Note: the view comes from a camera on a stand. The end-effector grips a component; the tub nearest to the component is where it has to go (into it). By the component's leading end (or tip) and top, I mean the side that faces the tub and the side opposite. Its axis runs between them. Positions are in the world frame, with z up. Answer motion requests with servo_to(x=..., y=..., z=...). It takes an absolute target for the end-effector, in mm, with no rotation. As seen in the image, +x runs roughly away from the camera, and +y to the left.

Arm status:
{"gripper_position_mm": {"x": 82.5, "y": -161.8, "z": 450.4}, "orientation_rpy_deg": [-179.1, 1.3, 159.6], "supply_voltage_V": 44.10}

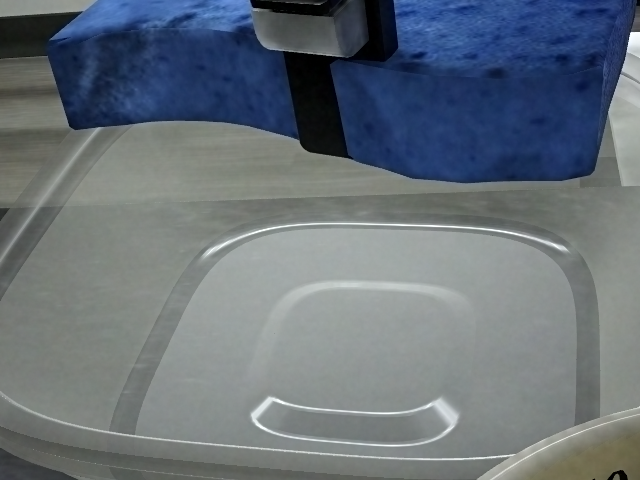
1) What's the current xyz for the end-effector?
{"x": 82.5, "y": -161.8, "z": 450.4}

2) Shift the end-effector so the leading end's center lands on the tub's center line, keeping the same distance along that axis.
servo_to(x=82.3, y=-153.7, z=450.4)
